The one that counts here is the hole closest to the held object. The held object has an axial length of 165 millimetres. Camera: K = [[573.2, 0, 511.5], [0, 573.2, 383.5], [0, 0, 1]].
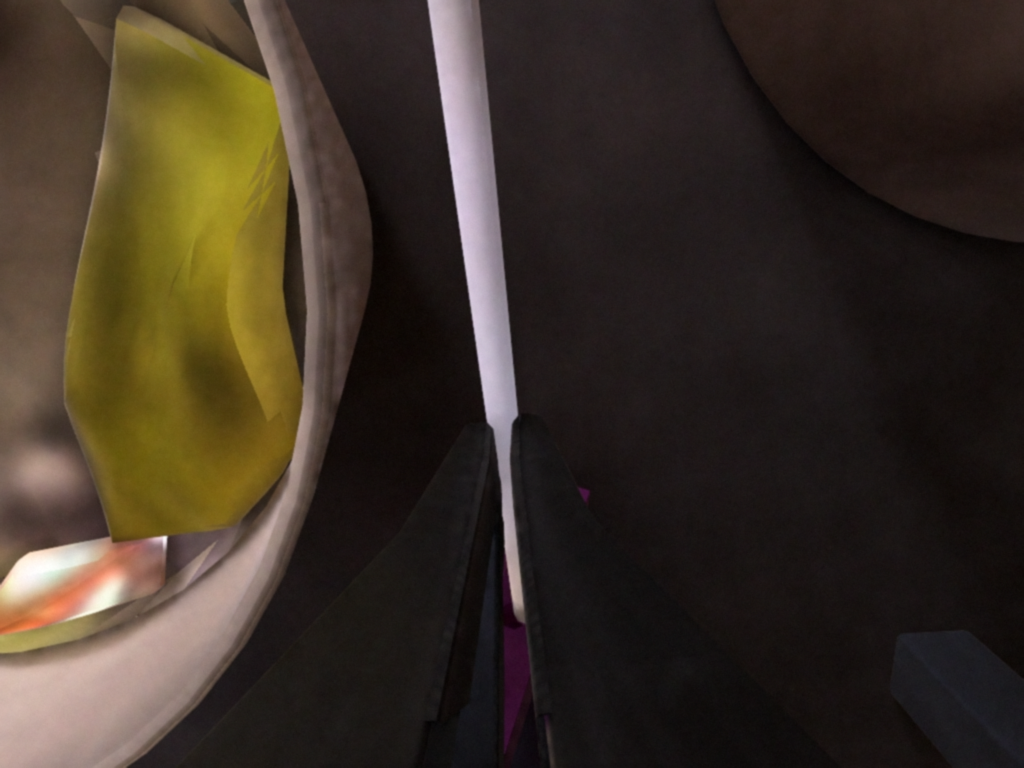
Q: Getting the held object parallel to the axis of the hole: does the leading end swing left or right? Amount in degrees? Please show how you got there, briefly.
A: Leading end at (525, 613)
50 mm back along its center line: (513, 515)
If it were straight, that would be at (527, 519)
The difference has a component of 13.3 px left
At about 4.92 px/mm, that's 13.3 / 4.92 = 2.7 mm
Its tail end leans asin(2.7 / 50) = 3° that way, so its leading end points right
Answer: 3 deg left
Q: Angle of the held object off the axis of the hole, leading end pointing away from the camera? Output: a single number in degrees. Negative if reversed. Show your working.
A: If it were straight, the held object would be seen about 21° from end-on
It's seen about 22° from end-on
Its tail end leans 22 - 21 = 1° away from the camera, so its leading end points towards the camera
Answer: -1
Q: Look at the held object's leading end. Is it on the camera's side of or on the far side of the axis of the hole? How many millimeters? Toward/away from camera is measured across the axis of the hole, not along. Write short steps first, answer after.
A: Leading end at (525, 613), hole at (513, 615)
Gap along the axis ≈ 4.3 mm
Pushed straight in, it lands at (525, 619)
Its miss has a component of 4.5 px towards the camera
Scale that way ≈ 3.7 px/mm
Offset = 4.5 / 3.7 = 1.2 mm
Answer: 1.2 mm to the camera's side
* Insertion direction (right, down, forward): [0.01, 0.68, 0.73]
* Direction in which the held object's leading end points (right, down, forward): [0.06, 0.69, 0.72]
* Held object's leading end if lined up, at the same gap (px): (513, 609)
